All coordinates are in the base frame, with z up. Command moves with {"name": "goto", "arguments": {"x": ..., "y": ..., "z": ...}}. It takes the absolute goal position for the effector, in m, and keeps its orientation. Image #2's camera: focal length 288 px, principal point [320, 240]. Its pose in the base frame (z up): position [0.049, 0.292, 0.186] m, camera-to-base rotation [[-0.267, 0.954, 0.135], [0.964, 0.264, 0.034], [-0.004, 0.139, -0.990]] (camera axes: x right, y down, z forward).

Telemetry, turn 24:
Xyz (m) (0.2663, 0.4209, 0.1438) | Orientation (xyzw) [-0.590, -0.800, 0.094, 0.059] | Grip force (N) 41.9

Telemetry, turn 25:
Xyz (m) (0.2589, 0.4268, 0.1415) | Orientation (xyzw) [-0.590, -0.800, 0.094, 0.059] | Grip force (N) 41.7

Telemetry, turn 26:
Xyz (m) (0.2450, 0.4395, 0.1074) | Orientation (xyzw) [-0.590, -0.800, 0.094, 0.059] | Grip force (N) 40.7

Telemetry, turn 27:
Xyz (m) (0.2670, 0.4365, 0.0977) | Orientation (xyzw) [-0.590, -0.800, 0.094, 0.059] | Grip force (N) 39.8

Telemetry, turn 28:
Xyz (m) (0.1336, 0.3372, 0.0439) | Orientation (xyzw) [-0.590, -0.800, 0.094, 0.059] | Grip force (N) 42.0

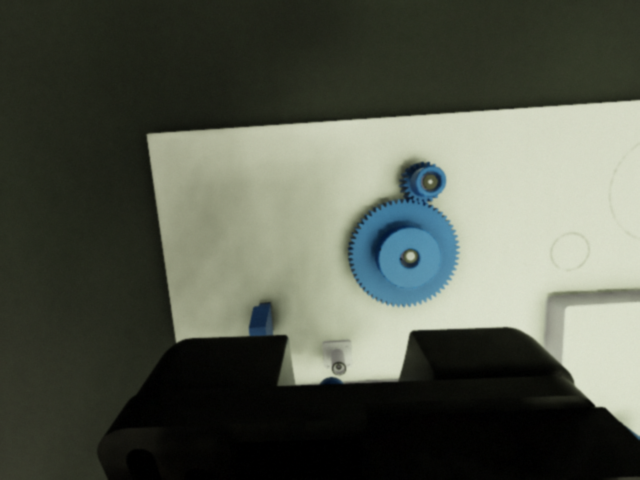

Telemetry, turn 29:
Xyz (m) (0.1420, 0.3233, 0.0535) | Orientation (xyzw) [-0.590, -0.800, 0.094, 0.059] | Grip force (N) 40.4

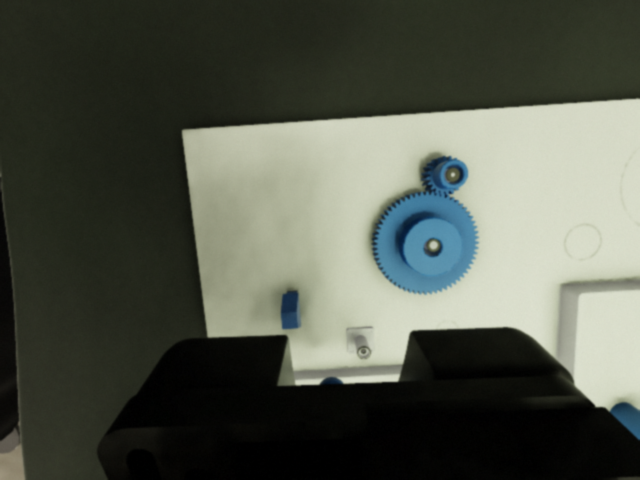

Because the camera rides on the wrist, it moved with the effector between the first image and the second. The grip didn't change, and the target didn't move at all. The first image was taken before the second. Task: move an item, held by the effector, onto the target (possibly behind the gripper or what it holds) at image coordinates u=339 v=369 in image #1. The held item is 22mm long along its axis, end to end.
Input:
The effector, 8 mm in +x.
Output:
{"name": "goto", "arguments": {"x": 0.1500, "y": 0.3233, "z": 0.0535}}

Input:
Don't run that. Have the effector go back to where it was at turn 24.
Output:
{"name": "goto", "arguments": {"x": 0.2663, "y": 0.4209, "z": 0.1438}}

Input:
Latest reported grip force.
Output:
40.4 N
